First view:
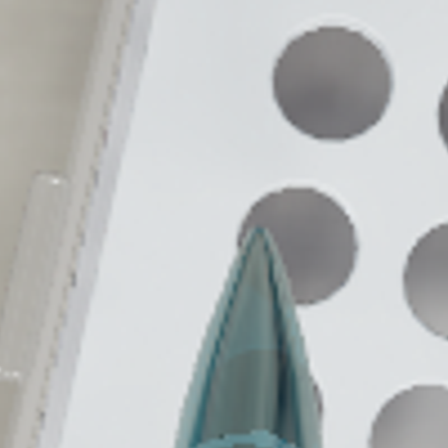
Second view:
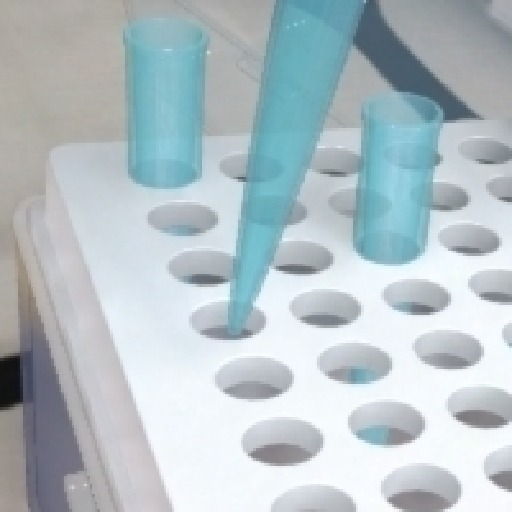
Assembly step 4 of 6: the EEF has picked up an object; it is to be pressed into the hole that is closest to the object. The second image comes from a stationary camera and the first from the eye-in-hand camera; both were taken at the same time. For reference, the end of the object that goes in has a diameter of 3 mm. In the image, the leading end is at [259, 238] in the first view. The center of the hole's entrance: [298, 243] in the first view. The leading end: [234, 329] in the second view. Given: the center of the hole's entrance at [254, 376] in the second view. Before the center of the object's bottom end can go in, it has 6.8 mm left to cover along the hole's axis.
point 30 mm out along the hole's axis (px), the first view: [308, 223]
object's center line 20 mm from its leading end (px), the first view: [254, 326]
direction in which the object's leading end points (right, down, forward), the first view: [-0.08, -0.19, 0.98]
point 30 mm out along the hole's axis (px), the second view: [273, 126]
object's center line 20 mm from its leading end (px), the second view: [270, 193]
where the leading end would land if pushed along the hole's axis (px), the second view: [231, 382]
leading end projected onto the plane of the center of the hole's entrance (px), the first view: [258, 242]

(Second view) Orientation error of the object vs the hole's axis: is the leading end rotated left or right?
left

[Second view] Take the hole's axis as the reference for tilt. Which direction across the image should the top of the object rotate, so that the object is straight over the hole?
Left

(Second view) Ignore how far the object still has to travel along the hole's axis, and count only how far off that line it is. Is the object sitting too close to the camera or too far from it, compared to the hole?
Too close

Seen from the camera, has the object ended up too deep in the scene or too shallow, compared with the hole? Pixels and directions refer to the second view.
Too shallow

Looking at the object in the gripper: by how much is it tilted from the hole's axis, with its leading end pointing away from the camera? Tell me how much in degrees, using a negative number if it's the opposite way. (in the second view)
14

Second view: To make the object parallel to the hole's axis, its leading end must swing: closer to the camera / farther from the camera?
closer

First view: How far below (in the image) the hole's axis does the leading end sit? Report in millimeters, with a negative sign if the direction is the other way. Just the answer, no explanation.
-0.1

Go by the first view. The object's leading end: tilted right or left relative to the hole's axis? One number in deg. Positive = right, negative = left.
1

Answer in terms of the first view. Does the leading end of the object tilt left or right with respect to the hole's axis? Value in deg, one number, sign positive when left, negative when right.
-1
